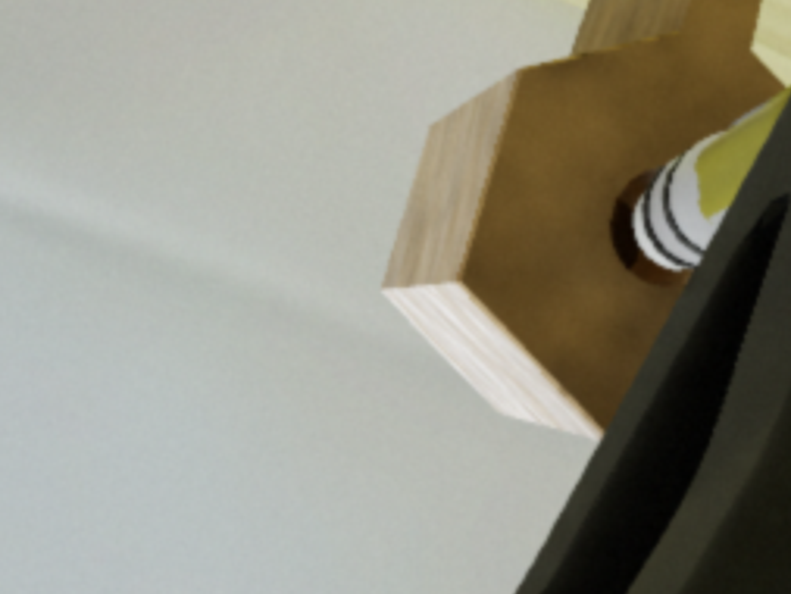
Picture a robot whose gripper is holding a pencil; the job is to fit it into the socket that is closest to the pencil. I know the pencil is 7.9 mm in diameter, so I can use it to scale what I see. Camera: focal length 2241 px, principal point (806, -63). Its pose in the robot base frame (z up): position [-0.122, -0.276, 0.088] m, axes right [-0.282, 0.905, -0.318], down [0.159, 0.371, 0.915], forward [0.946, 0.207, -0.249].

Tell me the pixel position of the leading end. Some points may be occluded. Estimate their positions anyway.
(676, 224)

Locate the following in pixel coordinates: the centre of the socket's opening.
(669, 226)

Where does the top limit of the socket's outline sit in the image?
(670, 165)

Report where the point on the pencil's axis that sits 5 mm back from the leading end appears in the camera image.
(696, 213)

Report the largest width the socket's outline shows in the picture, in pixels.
122 px

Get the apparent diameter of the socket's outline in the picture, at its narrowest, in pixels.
116 px

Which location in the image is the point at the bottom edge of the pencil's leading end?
(677, 271)

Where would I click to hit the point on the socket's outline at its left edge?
(609, 225)

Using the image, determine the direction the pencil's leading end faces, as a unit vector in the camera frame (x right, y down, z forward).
[-0.33, 0.27, 0.90]

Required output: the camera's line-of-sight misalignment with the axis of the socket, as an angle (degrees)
13°

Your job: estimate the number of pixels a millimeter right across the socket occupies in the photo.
13.6

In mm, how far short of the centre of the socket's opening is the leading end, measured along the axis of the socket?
Can't tell exactly when looking along the axis: roughly 0 to 12 mm. A look from the side would settle it.

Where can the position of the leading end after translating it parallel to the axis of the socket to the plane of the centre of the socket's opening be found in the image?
(669, 225)

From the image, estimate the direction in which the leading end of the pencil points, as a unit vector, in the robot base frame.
[0.99, -0.01, 0.13]

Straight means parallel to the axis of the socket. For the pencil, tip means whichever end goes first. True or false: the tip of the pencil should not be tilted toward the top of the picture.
False

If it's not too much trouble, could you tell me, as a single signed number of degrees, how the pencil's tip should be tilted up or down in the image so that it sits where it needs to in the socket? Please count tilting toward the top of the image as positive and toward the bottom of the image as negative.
+7°

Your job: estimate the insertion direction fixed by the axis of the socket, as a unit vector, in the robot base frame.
[1.00, 0.00, 0.00]

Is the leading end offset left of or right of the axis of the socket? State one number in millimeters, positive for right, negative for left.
0.0

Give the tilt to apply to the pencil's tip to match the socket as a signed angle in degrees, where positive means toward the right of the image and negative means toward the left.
+3°

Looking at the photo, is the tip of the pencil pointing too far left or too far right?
It's pointing too far left.

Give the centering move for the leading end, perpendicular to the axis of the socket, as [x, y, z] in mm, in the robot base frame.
[0.0, 0.0, 0.1]
